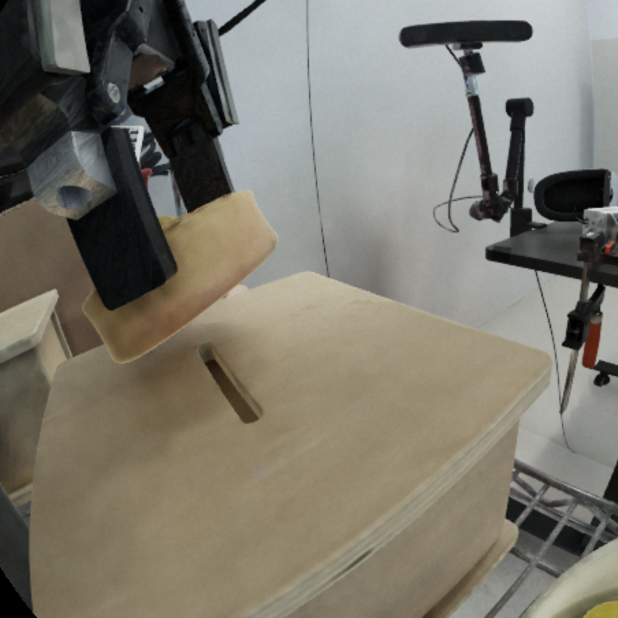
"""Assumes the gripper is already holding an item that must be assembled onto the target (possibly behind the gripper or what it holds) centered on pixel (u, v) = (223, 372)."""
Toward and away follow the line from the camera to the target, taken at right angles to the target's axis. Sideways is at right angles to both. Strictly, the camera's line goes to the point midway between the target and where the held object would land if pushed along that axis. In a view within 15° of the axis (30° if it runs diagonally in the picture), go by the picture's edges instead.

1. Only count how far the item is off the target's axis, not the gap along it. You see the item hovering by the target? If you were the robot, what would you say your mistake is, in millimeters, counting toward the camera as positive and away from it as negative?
-18.1 mm
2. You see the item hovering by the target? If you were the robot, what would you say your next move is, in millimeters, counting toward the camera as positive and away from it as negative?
+18.1 mm
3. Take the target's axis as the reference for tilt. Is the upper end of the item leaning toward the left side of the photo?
Yes
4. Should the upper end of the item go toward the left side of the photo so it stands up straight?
No
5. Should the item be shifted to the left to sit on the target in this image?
No
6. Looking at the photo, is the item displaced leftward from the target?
Yes
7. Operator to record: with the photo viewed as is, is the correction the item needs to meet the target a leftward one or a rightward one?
Rightward
